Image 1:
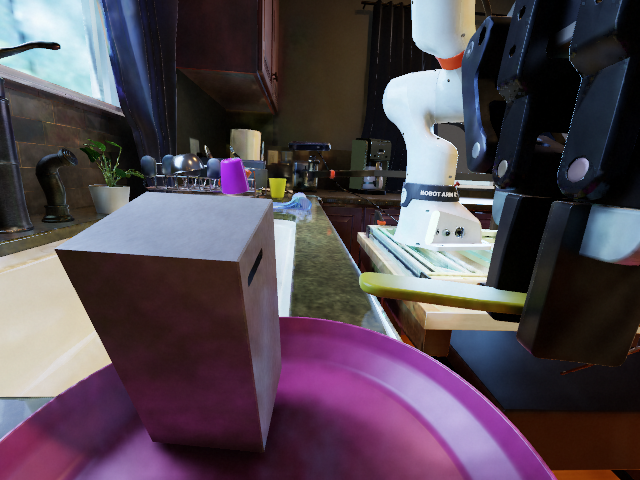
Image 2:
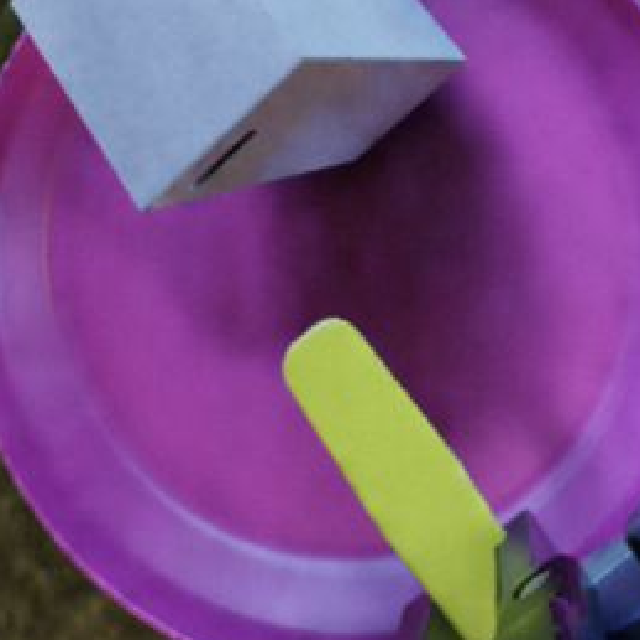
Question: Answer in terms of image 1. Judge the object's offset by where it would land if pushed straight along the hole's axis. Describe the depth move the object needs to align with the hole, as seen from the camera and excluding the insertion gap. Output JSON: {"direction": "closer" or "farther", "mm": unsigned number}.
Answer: {"direction": "farther", "mm": 4.5}
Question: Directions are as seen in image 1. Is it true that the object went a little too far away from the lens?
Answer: No
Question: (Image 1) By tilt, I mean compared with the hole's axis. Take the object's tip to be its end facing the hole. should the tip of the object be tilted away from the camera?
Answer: yes
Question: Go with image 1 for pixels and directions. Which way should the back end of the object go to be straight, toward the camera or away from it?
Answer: Toward the camera, by 2°.
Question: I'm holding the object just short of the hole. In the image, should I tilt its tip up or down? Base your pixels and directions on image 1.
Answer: Down
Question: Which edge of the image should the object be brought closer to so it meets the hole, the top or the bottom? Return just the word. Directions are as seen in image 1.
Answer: top
